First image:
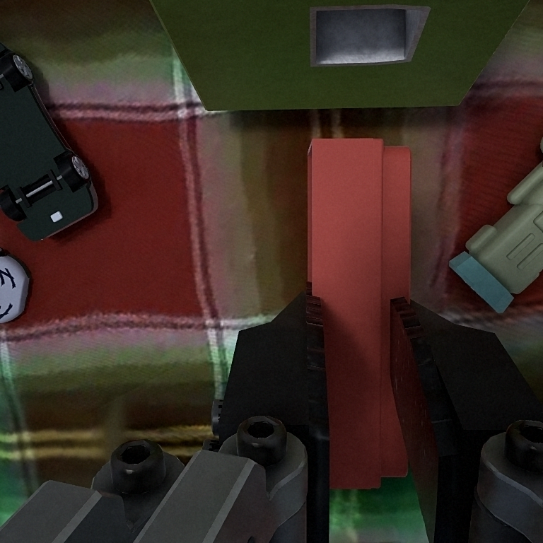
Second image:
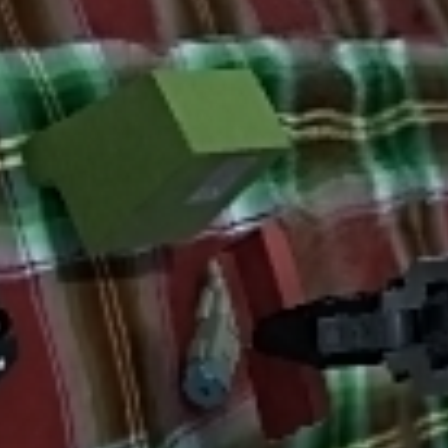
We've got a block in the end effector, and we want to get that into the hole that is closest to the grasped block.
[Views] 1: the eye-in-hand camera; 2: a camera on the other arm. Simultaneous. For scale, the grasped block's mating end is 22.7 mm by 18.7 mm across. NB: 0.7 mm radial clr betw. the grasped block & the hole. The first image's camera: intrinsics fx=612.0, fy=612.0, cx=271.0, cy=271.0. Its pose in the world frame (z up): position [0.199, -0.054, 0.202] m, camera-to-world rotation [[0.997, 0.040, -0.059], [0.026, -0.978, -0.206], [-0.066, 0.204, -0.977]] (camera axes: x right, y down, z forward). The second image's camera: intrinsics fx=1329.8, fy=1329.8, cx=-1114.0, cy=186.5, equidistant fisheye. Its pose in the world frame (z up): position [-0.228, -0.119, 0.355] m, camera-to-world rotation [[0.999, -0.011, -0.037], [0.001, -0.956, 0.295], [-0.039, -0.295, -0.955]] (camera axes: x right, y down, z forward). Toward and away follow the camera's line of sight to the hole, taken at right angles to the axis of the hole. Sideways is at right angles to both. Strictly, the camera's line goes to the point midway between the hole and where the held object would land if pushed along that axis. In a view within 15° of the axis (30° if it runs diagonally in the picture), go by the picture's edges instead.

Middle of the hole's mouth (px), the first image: [364, 38]
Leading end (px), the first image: [355, 145]
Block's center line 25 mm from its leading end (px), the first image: [354, 269]
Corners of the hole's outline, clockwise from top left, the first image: [316, 10], [424, 7], [405, 61], [315, 63]
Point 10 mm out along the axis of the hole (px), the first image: [365, 85]
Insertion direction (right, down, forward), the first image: [0.00, -1.00, 0.08]
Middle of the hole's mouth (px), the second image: [222, 180]
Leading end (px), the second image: [249, 236]
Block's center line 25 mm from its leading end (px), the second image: [270, 308]
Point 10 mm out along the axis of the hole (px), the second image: [234, 205]
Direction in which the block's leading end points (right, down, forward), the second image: [-0.03, -0.91, 0.41]
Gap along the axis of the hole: 23 mm
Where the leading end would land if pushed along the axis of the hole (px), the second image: [221, 178]
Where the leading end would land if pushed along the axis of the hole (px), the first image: [354, 35]
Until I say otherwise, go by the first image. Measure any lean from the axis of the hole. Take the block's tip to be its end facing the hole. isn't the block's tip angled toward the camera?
yes
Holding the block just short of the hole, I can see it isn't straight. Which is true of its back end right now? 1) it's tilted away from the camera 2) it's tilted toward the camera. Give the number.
1
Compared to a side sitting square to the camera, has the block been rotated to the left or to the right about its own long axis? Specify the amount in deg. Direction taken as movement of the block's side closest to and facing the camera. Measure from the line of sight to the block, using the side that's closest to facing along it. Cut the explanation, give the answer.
7° right
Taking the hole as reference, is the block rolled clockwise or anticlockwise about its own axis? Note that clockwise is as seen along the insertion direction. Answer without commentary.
Clockwise
